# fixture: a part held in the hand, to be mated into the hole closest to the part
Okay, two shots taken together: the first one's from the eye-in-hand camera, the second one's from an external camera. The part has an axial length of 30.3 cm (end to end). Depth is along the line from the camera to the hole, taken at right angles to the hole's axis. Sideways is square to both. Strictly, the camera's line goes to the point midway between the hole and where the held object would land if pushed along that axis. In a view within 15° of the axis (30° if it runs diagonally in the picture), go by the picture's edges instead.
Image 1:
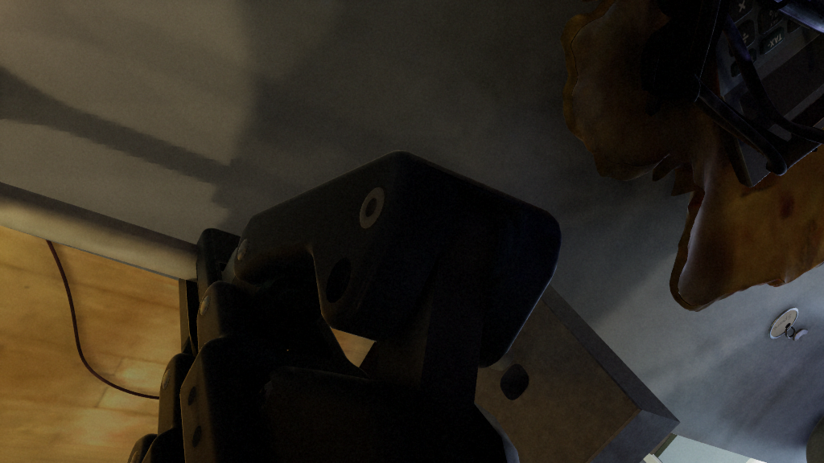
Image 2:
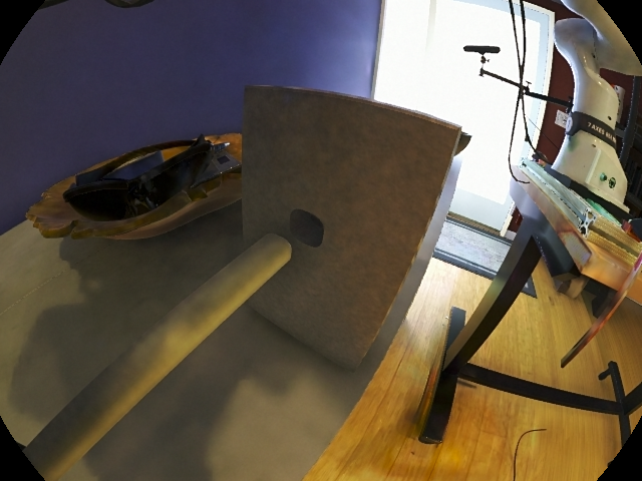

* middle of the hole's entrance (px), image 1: (514, 381)
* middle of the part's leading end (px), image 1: (505, 357)
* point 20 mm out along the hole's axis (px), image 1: (481, 371)
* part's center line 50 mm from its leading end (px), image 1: (406, 326)
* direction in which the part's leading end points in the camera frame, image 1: [0.79, 0.34, 0.51]
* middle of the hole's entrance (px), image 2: (305, 228)
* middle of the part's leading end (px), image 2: (280, 245)
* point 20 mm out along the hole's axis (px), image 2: (263, 257)
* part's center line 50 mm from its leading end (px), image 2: (160, 350)
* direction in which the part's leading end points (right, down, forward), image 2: [0.50, -0.50, 0.71]
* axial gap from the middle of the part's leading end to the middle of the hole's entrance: 6.0 mm
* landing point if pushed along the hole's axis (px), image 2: (291, 237)
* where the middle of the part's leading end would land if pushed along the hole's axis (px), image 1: (514, 360)

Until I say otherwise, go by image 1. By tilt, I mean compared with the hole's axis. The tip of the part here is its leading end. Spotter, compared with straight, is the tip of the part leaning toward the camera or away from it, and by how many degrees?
Toward the camera, 5°

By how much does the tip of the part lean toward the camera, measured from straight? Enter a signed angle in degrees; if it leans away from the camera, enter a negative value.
5°

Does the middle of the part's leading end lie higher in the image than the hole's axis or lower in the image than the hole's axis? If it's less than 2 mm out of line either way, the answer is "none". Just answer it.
higher

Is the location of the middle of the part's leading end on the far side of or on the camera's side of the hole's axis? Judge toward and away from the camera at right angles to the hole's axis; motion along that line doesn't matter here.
far side

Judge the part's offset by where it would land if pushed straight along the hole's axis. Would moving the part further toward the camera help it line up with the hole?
Yes
